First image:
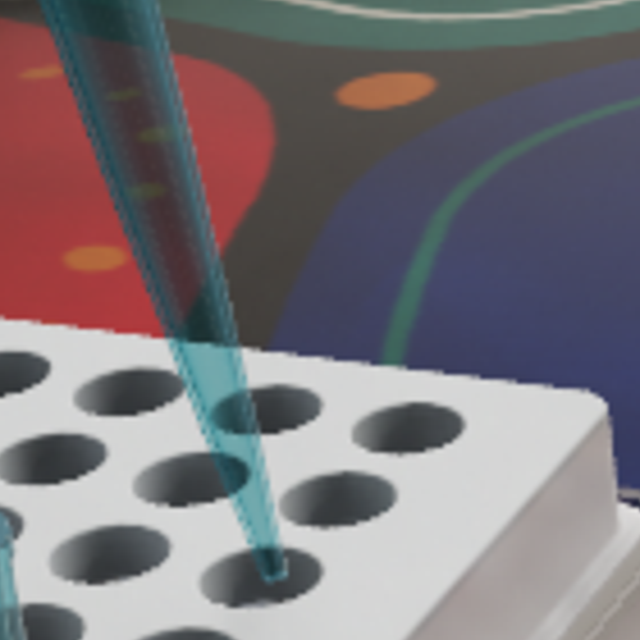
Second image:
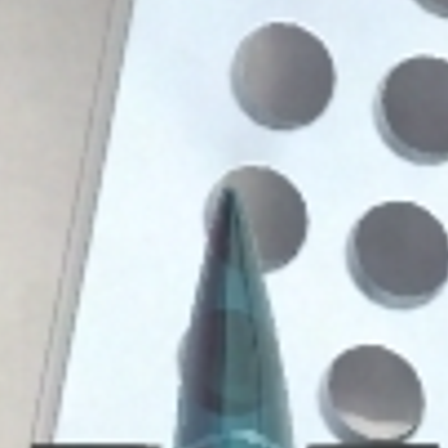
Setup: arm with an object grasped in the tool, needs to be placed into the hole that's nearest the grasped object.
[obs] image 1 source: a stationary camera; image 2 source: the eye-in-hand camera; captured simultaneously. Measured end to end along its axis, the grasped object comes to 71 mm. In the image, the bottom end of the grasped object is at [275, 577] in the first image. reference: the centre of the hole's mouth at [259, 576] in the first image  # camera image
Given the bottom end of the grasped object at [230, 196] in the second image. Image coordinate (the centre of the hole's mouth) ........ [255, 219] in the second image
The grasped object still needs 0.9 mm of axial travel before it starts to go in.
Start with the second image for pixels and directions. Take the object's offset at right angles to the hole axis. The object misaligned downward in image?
No
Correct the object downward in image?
Yes
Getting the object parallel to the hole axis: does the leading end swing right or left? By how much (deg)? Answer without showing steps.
12° right
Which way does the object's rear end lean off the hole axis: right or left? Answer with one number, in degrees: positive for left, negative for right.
-12
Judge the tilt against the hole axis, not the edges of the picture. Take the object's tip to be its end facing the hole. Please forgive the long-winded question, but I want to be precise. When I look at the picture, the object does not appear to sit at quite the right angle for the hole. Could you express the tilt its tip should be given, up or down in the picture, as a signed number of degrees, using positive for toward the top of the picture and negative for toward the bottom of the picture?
-8°
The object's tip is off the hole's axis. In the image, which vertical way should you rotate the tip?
Down
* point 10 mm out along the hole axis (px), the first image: [238, 429]
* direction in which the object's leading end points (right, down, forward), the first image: [0.22, 0.90, 0.37]
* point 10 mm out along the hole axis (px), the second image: [225, 245]
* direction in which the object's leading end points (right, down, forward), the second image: [0.06, -0.16, 0.99]
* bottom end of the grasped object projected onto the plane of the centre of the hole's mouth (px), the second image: [233, 193]
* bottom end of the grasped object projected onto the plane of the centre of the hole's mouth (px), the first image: [277, 591]
